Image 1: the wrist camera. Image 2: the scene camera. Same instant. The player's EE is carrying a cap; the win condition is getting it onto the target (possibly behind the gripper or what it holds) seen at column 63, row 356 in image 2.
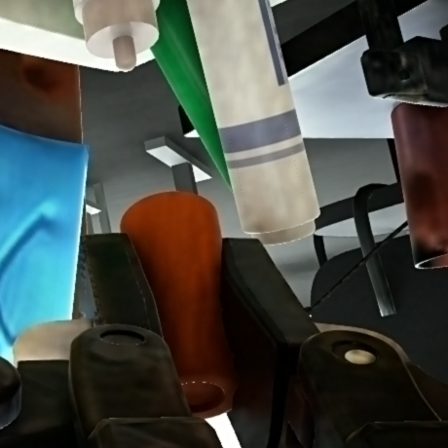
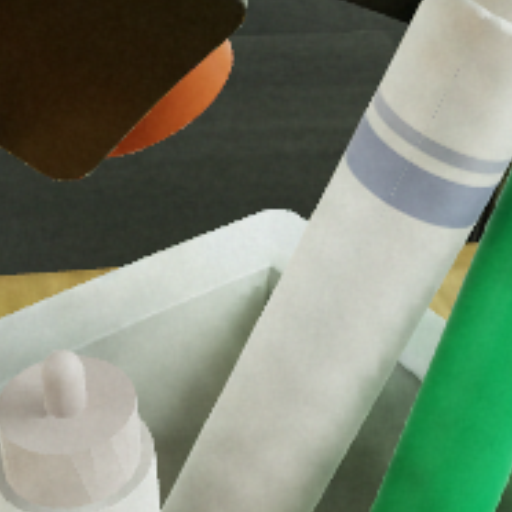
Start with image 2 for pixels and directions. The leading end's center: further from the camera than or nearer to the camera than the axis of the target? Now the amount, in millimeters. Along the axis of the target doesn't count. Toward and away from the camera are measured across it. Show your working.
Image 2: leading end at [140, 90], target at [63, 356]
Image 1: leading end at [168, 222], target at [127, 69]
Let g be the gap along the axis, d the offset away from image 2's camera, and s the offset to the right in image 2
s ≈ 4.8 mm
In image 2 it looks 20.7 mm out along the axis: 0.77 g + 0.64 d - 0.01 s = 20.7
In image 1 it looks 1.7 mm across the axis (right is positive): 1.0 d - 0.08 s = 1.7
Solving: g = 25.2 mm, d = 2.1 mm
=> Further, 2.1 mm
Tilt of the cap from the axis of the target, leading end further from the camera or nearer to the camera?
Further
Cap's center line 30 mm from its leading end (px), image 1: [191, 380]
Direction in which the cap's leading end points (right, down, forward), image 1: [0.01, -0.78, 0.62]
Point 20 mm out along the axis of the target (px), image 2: [74, 158]
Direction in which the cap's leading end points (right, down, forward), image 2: [0.35, 0.75, 0.56]
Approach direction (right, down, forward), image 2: [-0.12, 0.87, 0.48]
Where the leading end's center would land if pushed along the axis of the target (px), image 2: [121, 343]
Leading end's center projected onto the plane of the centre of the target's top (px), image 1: [139, 77]
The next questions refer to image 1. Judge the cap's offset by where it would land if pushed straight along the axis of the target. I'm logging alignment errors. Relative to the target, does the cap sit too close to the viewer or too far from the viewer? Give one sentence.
It sits too far from the viewer.
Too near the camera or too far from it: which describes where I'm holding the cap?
Too far from it.
